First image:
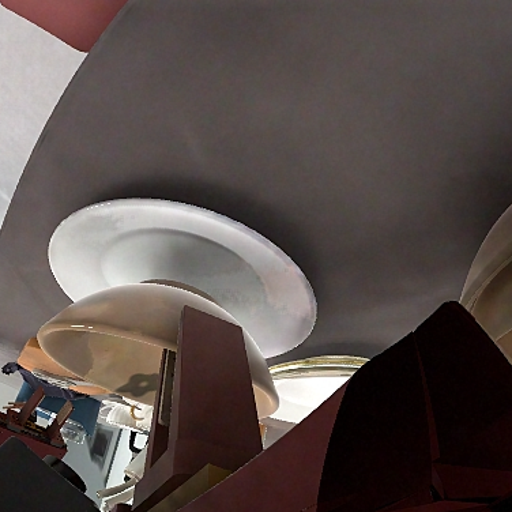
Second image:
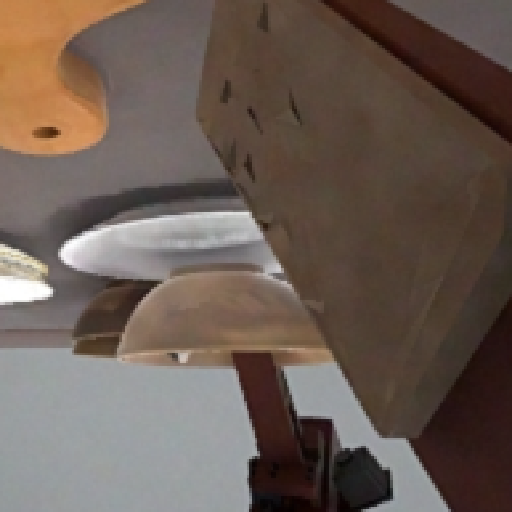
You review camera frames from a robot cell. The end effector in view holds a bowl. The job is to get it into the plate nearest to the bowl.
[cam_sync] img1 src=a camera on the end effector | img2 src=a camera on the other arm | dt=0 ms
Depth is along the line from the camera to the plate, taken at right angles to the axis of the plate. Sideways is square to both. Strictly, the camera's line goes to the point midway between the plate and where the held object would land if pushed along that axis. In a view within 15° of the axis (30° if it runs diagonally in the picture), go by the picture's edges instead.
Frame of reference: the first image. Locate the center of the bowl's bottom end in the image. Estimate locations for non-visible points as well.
(176, 308)

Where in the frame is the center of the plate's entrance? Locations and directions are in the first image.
(174, 306)

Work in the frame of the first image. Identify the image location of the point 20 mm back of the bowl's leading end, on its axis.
(167, 338)

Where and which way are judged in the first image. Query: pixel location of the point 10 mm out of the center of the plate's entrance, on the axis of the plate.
(170, 320)

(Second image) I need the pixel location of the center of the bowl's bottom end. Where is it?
(214, 272)

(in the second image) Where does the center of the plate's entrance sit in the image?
(202, 253)

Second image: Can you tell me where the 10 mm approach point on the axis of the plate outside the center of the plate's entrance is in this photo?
(205, 270)

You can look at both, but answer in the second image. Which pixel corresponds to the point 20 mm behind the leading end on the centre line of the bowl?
(221, 306)

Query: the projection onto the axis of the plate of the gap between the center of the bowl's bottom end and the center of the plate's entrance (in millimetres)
8

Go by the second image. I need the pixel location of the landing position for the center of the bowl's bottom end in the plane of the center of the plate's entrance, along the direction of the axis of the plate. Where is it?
(212, 258)

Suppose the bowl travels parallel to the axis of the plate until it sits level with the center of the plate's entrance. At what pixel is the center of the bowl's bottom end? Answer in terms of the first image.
(180, 296)

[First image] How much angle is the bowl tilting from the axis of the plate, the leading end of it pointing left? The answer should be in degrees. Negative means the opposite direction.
0

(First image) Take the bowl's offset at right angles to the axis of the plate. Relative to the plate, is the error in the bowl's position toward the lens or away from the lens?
Toward the lens

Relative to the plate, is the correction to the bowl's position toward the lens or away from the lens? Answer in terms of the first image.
Away from the lens

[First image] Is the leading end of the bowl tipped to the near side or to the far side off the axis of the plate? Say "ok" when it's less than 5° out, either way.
ok

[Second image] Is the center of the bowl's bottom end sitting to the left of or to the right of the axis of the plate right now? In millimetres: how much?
5 mm right

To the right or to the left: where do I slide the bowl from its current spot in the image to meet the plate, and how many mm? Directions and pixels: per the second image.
To the left, 5 mm

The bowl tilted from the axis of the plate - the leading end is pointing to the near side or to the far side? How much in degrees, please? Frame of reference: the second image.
0°
